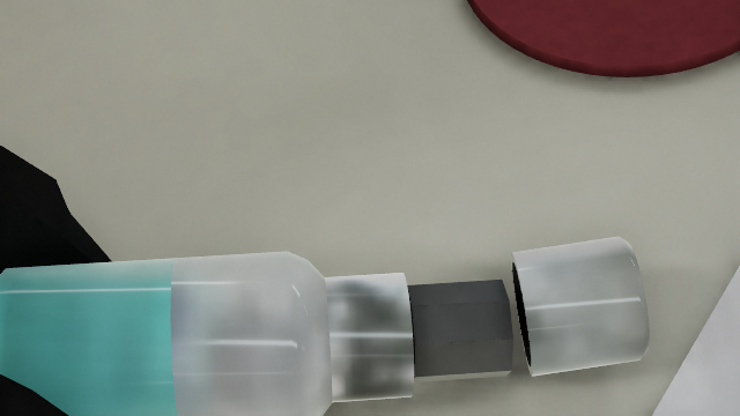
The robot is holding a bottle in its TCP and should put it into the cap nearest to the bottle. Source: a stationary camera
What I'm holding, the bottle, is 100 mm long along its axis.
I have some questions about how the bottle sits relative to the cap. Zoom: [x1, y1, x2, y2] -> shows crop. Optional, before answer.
[190, 16, 590, 416]
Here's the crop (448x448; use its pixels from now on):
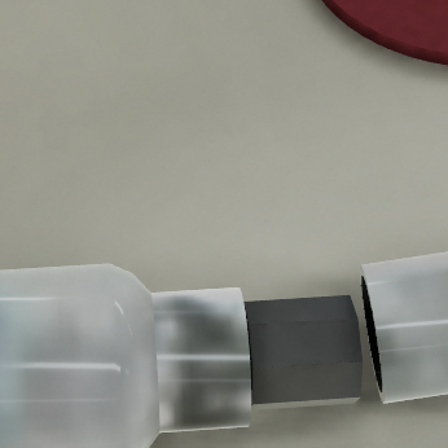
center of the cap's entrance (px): (371, 333)
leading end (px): (352, 349)
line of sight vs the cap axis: 86°
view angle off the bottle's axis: 80°
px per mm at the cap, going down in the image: 5.6
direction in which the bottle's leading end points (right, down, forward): [1.00, -0.06, 0.07]
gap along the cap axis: 4 mm
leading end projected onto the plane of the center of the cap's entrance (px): (372, 346)

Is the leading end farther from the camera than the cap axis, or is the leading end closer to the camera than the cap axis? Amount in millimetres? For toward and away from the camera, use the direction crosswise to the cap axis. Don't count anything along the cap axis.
Can't tell exactly from this view: somewhere between 6 mm closer and 9 mm farther. I'd look again from closer, or from another side.

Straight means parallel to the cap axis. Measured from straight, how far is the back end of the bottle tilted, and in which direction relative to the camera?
7°, toward the camera

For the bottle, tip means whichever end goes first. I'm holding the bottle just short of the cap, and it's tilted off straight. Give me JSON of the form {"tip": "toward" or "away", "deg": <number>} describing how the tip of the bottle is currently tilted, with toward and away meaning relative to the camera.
{"tip": "away", "deg": 7}

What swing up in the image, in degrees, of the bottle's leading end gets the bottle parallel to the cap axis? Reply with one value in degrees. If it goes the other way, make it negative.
5

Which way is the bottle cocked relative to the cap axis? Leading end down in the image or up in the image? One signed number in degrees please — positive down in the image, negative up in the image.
5
